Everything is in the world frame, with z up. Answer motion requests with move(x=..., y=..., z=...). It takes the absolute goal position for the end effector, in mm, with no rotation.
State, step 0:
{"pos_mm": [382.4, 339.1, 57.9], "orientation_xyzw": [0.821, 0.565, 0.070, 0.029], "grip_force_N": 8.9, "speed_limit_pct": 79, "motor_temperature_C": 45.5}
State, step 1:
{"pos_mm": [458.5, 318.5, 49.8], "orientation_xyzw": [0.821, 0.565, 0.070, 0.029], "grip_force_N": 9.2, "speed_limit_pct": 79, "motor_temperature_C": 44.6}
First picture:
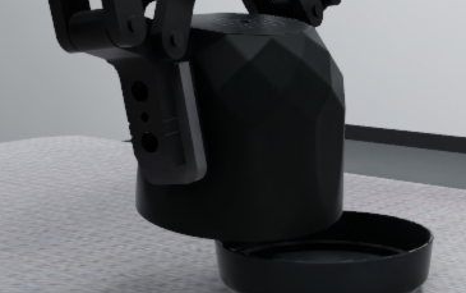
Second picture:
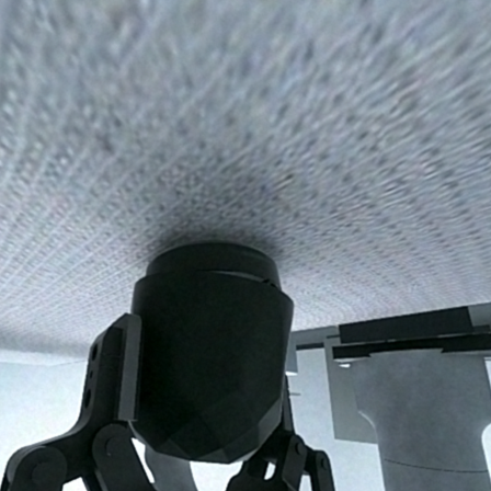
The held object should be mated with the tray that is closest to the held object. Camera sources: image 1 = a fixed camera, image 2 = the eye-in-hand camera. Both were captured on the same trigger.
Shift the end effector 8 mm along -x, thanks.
move(x=450.5, y=318.5, z=49.8)
